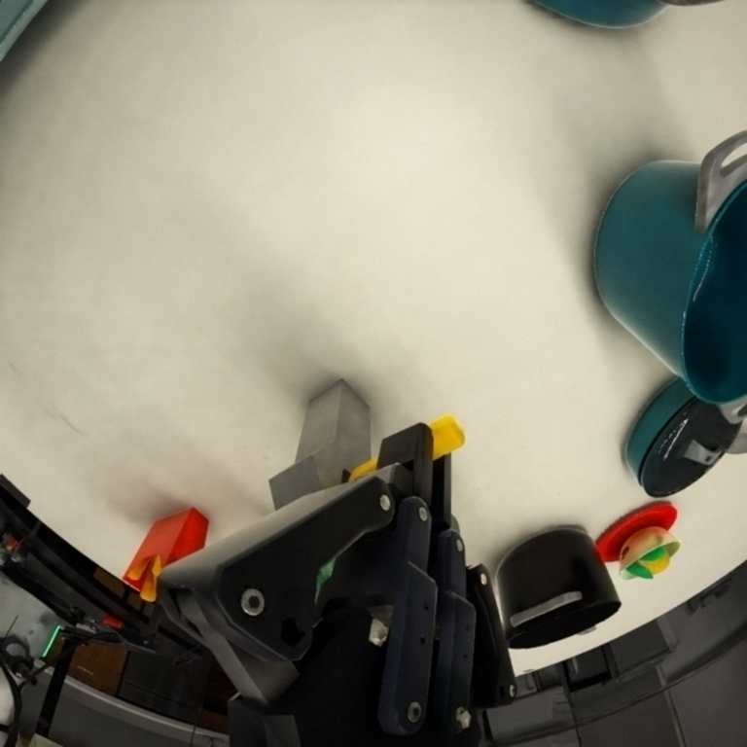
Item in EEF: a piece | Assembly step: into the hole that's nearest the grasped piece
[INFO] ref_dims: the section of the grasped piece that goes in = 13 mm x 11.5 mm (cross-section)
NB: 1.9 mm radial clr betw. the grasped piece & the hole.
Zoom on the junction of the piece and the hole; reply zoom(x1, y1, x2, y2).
zoom(300, 450, 400, 550)
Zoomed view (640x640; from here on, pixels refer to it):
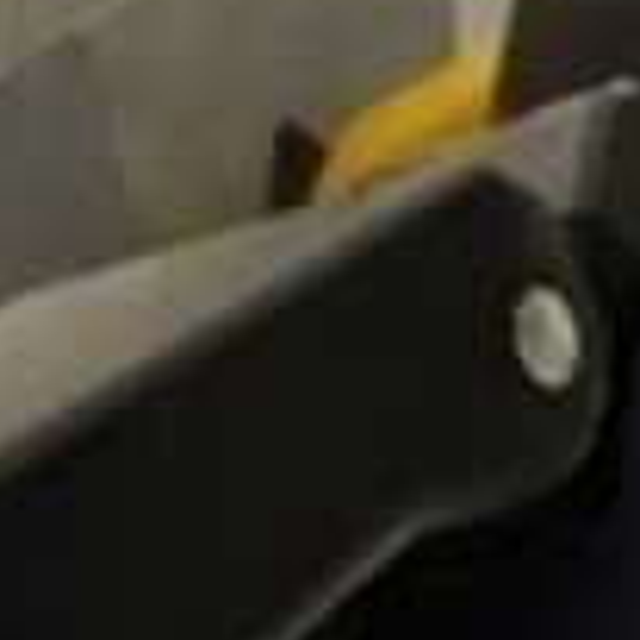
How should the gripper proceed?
Twist the piece 20° counterclockwise, as seen from its tail end. Then slide it straight in.
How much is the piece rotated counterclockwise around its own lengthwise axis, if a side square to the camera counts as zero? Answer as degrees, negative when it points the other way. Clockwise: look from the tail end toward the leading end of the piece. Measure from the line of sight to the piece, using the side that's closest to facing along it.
20
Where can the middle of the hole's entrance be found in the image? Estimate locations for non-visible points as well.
(338, 250)
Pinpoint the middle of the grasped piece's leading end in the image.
(354, 232)
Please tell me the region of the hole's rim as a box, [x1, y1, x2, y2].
[259, 100, 408, 401]
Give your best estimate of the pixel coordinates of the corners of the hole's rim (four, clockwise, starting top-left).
(272, 100), (408, 218), (406, 401), (259, 284)
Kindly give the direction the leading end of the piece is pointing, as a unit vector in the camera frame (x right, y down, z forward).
[-0.79, 0.54, 0.29]
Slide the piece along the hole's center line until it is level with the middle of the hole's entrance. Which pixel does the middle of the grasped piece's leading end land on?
(335, 242)
